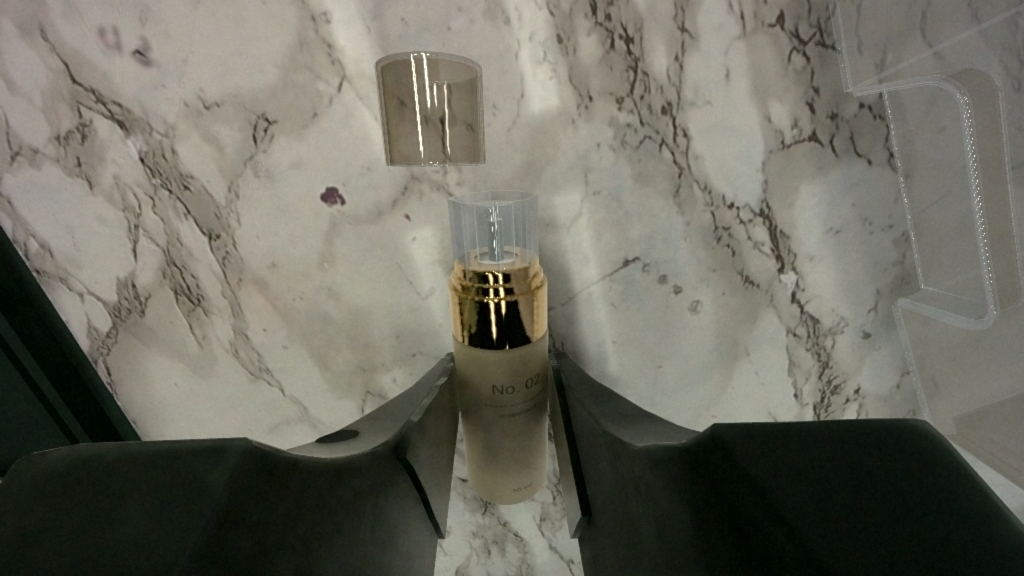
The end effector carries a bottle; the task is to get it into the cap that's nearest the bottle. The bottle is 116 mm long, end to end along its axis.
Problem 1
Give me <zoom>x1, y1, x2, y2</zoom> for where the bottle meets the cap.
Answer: <zoom>300, 120, 700, 520</zoom>
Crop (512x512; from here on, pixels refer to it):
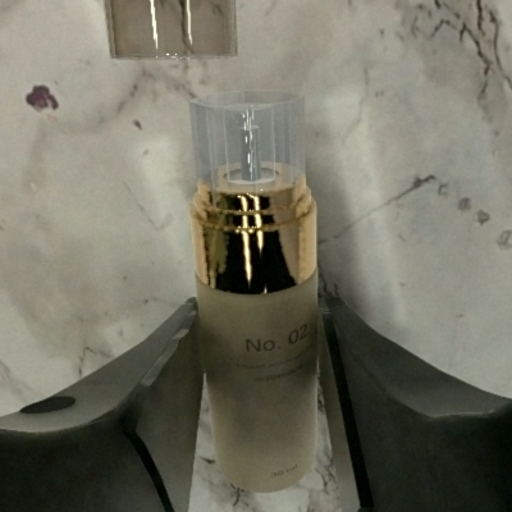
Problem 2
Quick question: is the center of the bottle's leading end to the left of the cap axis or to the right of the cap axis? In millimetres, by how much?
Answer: 17.5 mm right
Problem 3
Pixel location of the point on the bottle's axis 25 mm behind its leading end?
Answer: (252, 194)
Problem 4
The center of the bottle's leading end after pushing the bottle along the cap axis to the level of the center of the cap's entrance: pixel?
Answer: (245, 55)
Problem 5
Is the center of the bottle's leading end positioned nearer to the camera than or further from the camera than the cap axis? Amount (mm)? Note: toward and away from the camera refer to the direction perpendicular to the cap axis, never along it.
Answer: Can't tell exactly from this view: probably between 22.0 mm nearer and 3.0 mm nearer. I'd look again from closer, or from another side.
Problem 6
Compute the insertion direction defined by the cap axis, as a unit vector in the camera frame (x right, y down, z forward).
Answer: [-0.02, -0.95, -0.30]
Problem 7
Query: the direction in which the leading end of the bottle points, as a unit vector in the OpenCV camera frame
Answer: [-0.03, -0.92, -0.38]
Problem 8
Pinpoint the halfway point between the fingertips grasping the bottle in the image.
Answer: (258, 293)
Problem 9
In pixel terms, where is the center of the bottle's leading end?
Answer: (247, 97)
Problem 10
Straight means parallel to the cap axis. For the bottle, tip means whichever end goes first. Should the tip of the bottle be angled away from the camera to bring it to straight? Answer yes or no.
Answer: yes
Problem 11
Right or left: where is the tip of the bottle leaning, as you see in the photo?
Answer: left
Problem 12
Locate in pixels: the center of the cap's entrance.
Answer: (175, 58)
